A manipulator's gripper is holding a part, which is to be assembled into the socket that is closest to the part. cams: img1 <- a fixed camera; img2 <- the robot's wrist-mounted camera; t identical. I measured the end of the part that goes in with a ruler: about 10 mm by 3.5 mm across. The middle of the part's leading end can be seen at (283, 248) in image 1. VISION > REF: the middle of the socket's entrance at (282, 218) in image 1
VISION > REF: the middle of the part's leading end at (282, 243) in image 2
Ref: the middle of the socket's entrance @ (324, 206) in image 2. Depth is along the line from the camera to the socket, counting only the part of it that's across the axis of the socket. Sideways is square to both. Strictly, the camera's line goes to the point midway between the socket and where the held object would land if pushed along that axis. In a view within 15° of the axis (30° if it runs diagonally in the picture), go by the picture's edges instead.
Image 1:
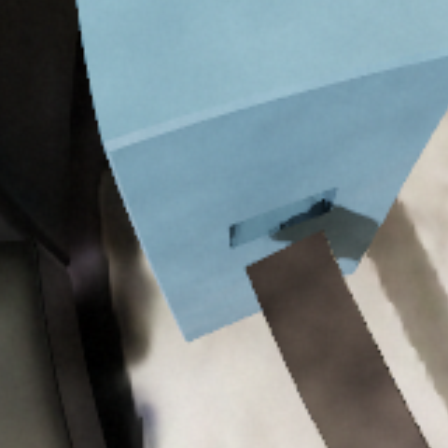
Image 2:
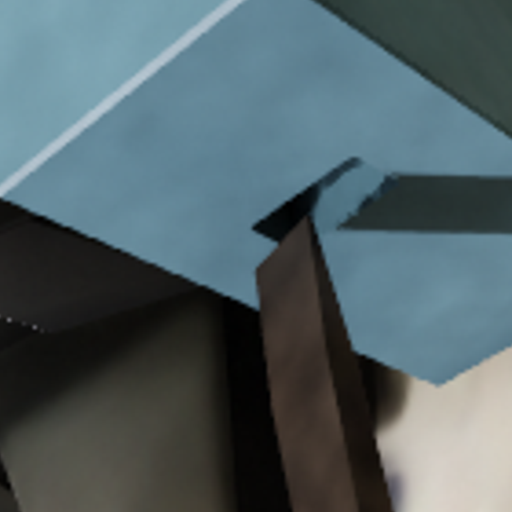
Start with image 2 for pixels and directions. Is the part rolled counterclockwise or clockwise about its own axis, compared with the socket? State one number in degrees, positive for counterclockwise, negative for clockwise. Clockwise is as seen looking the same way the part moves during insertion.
16
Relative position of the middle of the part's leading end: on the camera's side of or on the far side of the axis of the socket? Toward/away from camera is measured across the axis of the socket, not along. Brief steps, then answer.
Image 2: leading end at (282, 243), socket at (324, 206)
Image 1: leading end at (283, 248), socket at (282, 218)
Let g be the gap along the axis, d the offset away from image 2's camera, and s the offset to the right in image 2
s ≈ -5.0 mm
In image 2 it looks 2.6 mm out along the axis: 0.82 g + 0.57 d + 0.01 s = 2.6
In image 1 it looks -1.3 mm across the axis (right is positive): -0.72 d + 0.7 s = -1.3
Solving: g = 5.4 mm, d = -3.1 mm
Final answer: Camera's side
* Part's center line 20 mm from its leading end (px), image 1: (361, 413)
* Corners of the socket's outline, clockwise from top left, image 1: (228, 225), (339, 186), (330, 211), (230, 249)
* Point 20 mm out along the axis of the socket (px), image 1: (352, 367)
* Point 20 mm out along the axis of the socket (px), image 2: (365, 373)
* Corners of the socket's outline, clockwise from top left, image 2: (248, 228), (353, 155), (401, 183), (297, 252)
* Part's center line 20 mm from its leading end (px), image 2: (321, 420)
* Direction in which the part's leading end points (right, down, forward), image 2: [-0.20, -0.89, 0.40]
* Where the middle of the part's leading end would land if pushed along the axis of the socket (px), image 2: (272, 200)
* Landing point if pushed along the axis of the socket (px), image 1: (266, 207)
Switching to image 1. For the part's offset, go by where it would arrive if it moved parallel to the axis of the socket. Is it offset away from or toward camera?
Toward
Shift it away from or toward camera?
Away
